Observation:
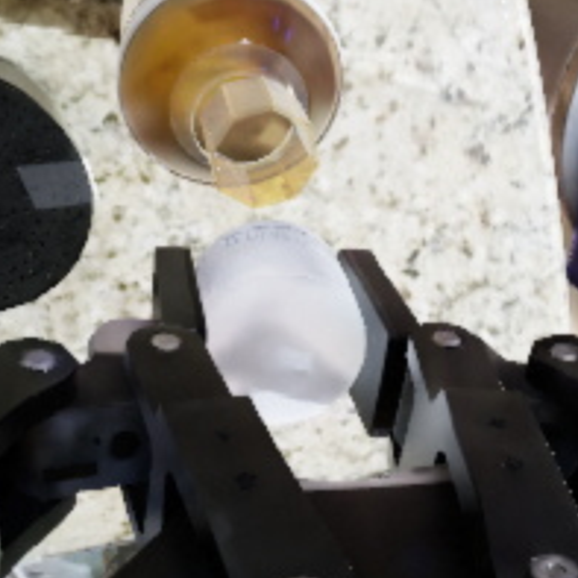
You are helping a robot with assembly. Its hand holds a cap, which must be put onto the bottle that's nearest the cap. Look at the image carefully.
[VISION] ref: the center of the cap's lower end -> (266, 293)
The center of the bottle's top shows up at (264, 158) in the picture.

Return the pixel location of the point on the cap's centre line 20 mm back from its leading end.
(276, 342)

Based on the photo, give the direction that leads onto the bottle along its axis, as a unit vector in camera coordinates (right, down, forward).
[-0.03, -0.35, 0.94]

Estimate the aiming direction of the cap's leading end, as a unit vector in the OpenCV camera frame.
[0.02, -0.26, 0.96]

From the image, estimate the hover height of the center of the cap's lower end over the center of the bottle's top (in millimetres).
34.9 mm

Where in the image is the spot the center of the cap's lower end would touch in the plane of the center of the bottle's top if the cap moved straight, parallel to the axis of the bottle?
(246, 215)

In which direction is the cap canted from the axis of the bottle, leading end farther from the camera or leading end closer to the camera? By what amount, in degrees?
farther, 6 degrees

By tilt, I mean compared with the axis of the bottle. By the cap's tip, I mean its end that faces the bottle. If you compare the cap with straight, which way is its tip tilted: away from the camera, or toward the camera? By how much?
Away from the camera, 6 degrees

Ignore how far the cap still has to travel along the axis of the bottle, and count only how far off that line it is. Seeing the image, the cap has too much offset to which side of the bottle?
The left

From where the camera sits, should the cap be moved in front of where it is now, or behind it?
in front
